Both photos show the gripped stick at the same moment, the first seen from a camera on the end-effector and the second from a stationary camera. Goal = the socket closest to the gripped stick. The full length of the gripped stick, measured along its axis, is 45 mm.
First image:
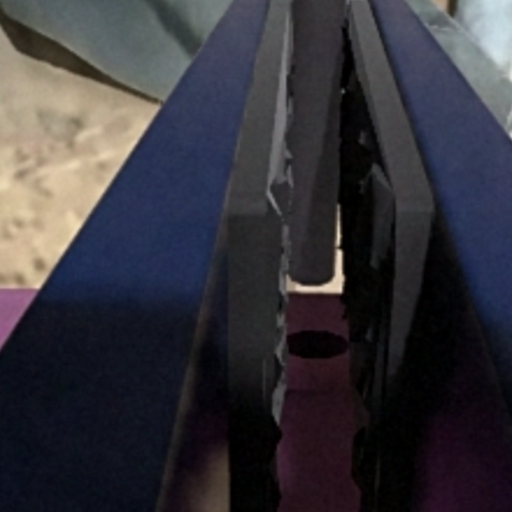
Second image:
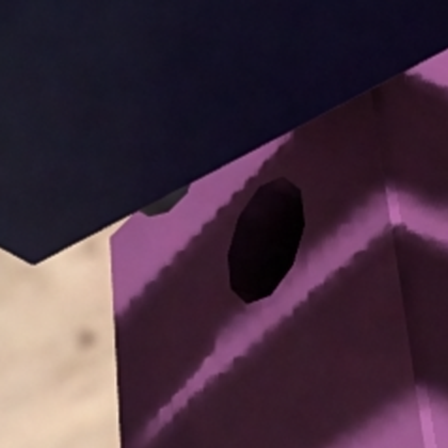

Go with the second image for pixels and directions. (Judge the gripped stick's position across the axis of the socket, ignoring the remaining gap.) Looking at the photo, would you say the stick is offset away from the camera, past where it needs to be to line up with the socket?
No
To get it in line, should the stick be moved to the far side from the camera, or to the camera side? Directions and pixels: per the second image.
To the far side from the camera, 3.5 mm.
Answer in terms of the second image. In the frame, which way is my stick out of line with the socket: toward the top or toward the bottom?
top
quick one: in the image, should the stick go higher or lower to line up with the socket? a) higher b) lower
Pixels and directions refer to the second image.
b
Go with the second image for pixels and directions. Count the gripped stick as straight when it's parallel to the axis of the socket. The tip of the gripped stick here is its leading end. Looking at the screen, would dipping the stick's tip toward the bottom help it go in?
No
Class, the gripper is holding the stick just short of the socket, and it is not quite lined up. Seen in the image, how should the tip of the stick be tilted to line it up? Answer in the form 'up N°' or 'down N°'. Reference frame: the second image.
up 9.1°
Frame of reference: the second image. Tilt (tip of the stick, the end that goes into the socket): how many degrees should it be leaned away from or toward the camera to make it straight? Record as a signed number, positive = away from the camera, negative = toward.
-9.6°
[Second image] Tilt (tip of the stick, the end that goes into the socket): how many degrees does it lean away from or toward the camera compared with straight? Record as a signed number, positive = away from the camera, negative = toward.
9.6°
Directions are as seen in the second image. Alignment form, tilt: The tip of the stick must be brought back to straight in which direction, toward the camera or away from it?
The tip must be brought back 9.6° toward the camera.
